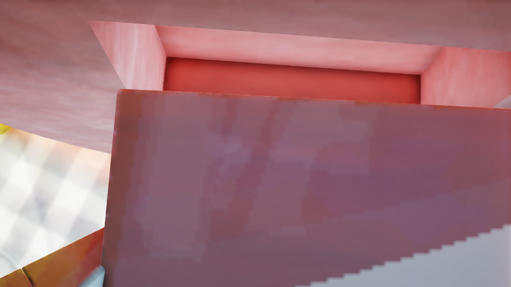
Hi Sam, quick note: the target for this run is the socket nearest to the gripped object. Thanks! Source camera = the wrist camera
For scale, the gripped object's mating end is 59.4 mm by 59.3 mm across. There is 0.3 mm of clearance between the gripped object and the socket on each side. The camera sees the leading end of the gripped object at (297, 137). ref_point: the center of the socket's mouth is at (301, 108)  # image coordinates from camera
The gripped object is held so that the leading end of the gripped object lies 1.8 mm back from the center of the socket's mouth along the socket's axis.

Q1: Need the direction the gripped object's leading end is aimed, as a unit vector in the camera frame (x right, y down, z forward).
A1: [0.05, -0.98, 0.18]
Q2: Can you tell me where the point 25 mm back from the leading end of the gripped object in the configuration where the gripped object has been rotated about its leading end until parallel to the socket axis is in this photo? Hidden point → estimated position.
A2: (290, 266)
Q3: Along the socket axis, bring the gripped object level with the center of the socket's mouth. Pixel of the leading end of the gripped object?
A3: (298, 128)
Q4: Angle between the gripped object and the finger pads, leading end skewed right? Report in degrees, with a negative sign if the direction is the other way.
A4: 0
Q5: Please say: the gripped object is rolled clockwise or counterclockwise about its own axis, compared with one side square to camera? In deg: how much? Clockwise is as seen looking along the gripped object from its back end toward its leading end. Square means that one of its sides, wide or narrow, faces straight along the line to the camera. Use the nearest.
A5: clockwise, 5°
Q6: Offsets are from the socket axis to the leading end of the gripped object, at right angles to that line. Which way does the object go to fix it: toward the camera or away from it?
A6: Toward the camera, 14 mm.
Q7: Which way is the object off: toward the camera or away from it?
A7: Away from the camera, 14 mm.
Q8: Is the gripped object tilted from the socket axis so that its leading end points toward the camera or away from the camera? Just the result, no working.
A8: toward
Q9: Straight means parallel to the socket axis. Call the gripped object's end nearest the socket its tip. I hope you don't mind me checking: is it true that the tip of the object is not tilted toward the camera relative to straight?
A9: No
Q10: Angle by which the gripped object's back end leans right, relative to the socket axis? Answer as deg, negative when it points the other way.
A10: 1
